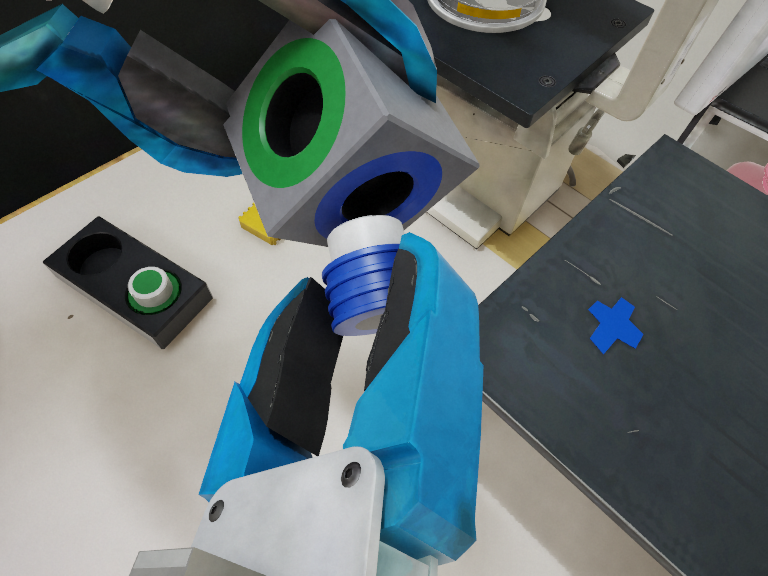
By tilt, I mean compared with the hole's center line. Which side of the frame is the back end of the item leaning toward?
Left
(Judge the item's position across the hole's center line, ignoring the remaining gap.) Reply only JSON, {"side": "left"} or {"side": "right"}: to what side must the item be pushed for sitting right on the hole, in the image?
{"side": "right"}
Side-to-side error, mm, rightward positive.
-11.5 mm
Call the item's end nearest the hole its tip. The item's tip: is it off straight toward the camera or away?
Toward, by 4°.
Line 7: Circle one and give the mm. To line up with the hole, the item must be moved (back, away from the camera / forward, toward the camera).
Forward, toward the camera, 2.1 mm
